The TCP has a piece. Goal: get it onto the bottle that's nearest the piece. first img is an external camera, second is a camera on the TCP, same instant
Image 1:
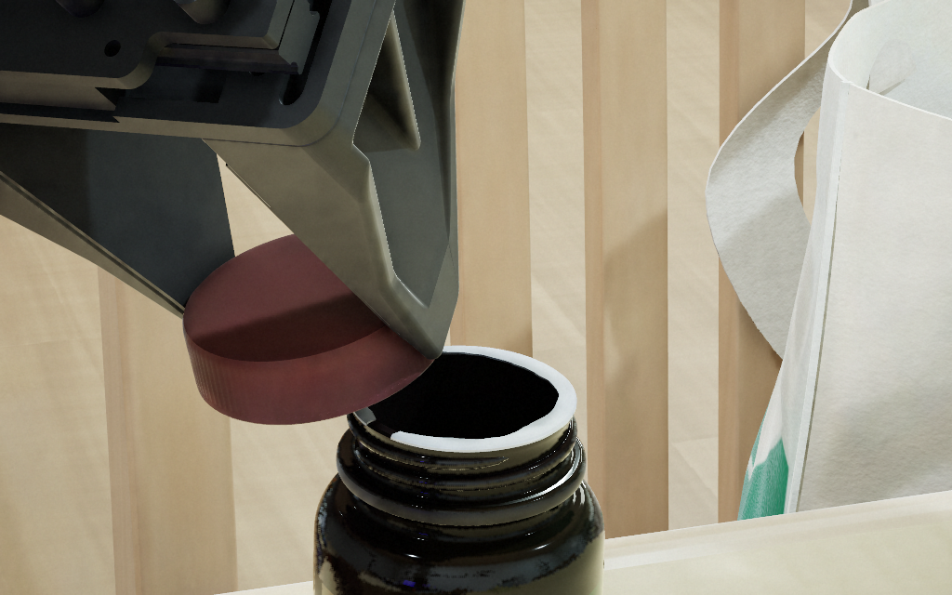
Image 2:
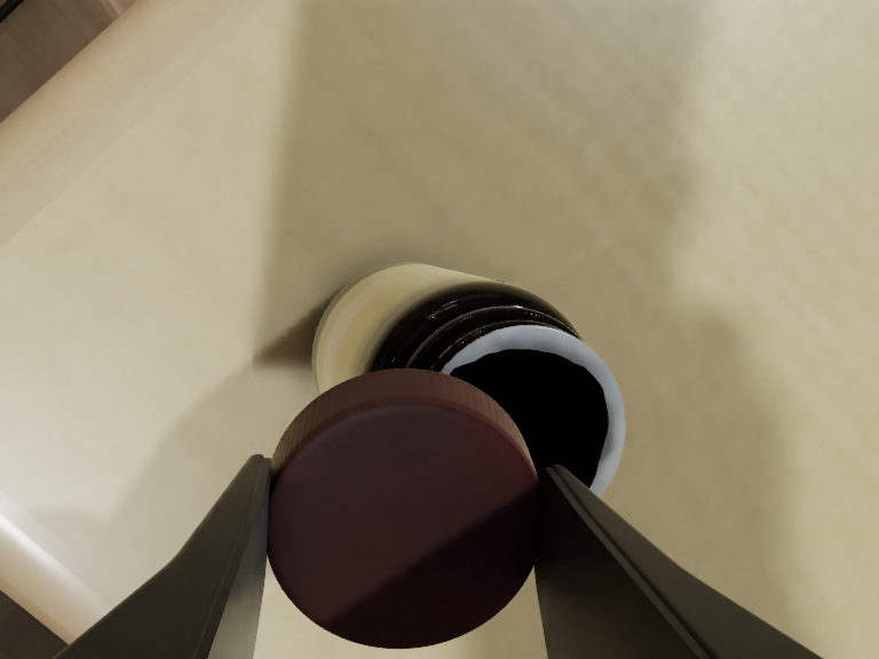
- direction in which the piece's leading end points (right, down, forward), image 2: [-0.10, -0.30, 0.95]
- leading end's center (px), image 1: [321, 352]
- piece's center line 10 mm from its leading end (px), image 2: [405, 526]
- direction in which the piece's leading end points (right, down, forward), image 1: [0.20, 0.84, 0.50]
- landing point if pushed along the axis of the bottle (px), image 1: [321, 381]
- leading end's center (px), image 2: [401, 493]

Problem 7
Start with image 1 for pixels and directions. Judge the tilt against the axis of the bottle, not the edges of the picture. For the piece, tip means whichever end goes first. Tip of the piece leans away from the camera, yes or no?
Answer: Yes

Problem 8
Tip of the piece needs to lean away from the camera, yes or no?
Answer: No
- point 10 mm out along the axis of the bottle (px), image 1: [464, 337]
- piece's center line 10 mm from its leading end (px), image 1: [307, 299]

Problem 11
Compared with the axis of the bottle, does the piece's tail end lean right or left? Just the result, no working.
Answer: left

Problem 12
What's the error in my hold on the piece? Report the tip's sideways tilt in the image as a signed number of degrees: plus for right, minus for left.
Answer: 13°
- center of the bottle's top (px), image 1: [462, 394]
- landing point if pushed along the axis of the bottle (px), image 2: [394, 483]

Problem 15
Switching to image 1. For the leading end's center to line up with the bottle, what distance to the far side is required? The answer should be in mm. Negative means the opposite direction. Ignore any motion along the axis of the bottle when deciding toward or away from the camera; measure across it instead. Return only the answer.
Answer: -3.9

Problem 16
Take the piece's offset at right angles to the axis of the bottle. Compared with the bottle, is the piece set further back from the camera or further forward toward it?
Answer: Further back
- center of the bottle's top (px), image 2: [525, 435]
